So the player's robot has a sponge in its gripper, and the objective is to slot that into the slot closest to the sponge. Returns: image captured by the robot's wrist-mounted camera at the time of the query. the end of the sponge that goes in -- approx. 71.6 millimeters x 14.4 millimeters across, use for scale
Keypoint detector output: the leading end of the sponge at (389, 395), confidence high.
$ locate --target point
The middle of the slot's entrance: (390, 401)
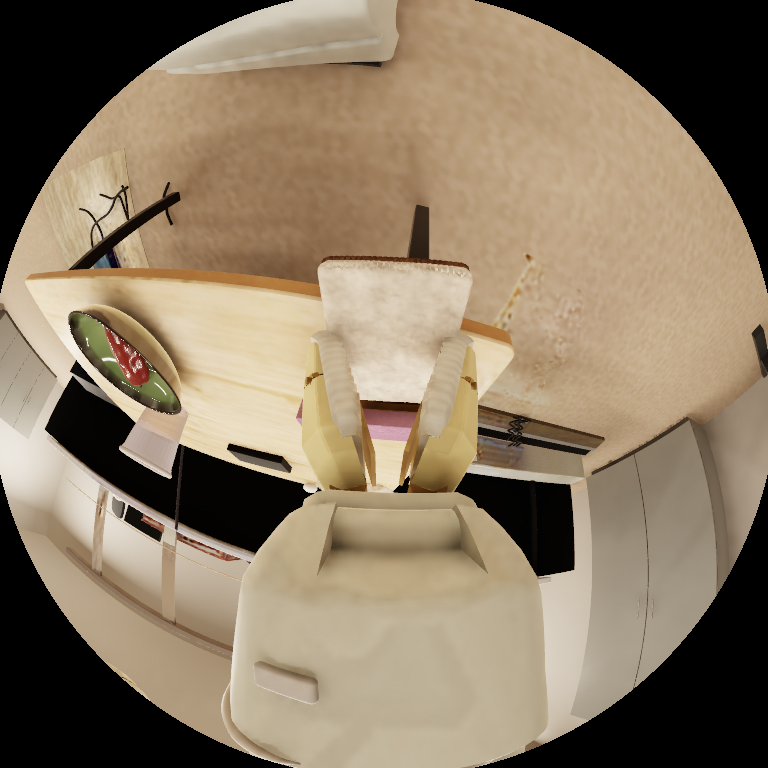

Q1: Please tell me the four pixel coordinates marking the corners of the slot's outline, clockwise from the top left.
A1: (346, 389), (439, 394), (438, 413), (341, 407)
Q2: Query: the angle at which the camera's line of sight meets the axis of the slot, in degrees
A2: 34 degrees
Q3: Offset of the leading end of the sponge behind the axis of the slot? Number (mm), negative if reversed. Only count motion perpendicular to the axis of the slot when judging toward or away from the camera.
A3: -0.1
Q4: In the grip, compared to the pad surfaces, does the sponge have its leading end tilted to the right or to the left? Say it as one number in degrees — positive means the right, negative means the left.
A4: 0
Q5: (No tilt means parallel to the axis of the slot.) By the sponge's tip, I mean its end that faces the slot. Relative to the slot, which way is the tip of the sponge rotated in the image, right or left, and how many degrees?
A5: Left, 7 degrees
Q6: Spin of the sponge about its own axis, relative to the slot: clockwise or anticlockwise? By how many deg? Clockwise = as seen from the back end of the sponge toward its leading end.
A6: anticlockwise, 6 degrees
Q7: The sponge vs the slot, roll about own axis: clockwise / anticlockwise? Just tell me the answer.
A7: anticlockwise
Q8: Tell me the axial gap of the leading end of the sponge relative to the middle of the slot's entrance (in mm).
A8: 7.9 mm
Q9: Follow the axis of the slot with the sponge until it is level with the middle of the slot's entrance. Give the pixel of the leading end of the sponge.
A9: (390, 401)
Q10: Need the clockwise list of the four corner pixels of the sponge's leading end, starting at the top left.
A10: (343, 385), (435, 389), (436, 404), (341, 400)
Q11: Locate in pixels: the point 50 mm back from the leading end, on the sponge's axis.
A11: (391, 346)
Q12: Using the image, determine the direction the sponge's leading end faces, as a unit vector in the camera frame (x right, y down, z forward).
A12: [-0.01, 0.60, 0.80]
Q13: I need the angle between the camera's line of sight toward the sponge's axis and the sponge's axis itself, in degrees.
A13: 34 degrees
